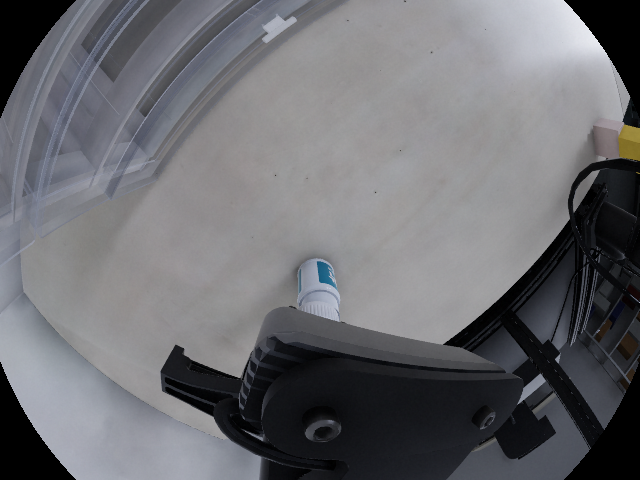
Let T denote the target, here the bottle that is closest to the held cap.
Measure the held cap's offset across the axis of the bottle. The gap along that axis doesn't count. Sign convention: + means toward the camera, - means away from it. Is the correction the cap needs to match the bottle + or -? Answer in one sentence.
The correction is -.
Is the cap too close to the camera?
Yes.
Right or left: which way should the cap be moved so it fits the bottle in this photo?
right
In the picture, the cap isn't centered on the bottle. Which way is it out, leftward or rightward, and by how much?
Leftward, 4.2 mm
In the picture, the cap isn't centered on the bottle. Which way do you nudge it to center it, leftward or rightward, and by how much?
Rightward, 4.2 mm
